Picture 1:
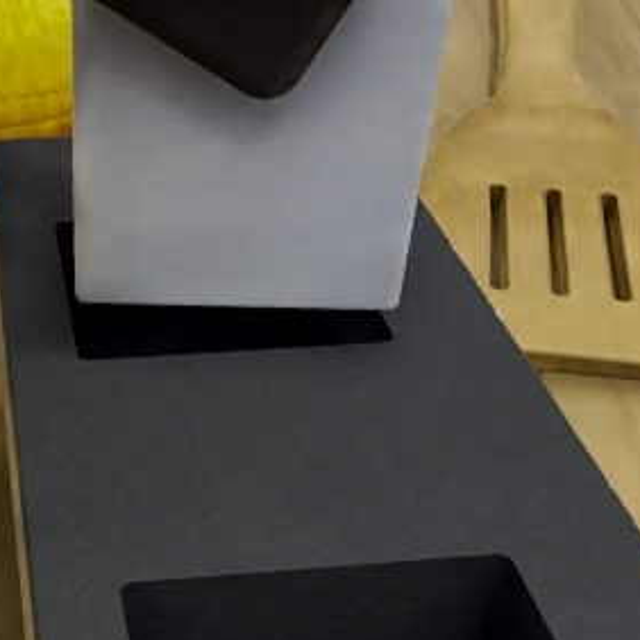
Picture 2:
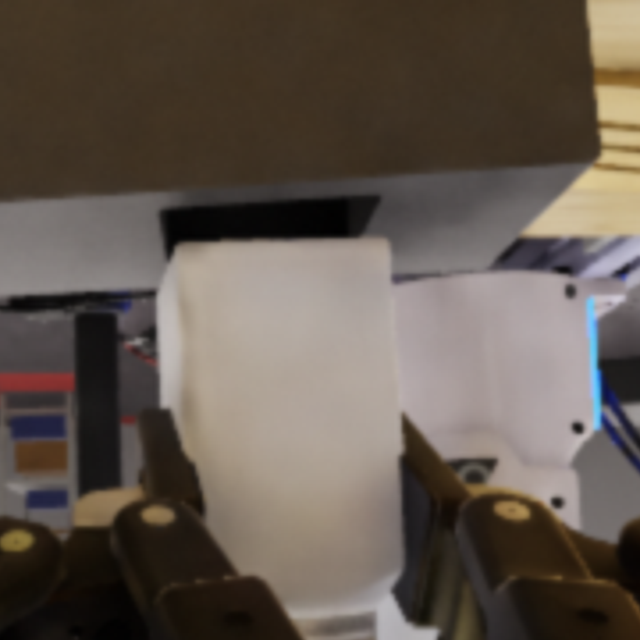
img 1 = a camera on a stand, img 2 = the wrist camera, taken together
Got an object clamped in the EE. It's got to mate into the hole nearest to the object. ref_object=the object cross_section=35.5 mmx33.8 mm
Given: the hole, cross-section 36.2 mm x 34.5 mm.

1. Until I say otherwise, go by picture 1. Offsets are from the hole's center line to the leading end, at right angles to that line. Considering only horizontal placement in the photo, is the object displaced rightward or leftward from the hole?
It's displaced rightward.
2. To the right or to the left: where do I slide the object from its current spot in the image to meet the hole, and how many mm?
To the left, 1.8 mm
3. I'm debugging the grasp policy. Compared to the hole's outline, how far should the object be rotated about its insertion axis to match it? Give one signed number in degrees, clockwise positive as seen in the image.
-8°
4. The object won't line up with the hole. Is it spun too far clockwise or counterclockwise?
It's spun 8° too far clockwise.
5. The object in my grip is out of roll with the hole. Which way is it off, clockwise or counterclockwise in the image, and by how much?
Clockwise, by 8°.
